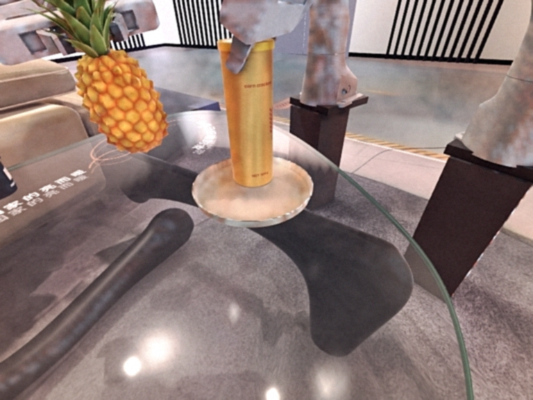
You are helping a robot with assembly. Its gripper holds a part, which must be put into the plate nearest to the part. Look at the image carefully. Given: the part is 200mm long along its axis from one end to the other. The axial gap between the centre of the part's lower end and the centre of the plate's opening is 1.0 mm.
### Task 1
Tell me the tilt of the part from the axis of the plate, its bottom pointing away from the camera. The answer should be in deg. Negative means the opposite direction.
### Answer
0
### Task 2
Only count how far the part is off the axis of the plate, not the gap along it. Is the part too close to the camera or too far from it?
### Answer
Too far
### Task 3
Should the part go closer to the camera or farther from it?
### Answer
Closer
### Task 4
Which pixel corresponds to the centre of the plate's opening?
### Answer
x=252, y=182
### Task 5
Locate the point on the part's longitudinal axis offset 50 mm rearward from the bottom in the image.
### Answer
x=251, y=150
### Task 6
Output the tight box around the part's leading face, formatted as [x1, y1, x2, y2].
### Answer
[233, 167, 273, 188]
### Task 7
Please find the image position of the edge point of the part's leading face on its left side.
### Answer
x=233, y=178
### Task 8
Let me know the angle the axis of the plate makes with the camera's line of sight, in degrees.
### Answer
58 deg
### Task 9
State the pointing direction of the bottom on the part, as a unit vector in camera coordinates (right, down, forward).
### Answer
[0.02, 0.81, 0.59]
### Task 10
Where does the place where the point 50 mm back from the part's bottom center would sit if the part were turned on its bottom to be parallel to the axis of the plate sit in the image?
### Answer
x=251, y=150
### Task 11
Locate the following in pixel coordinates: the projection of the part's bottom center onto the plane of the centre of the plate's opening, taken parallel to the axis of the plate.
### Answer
x=253, y=177
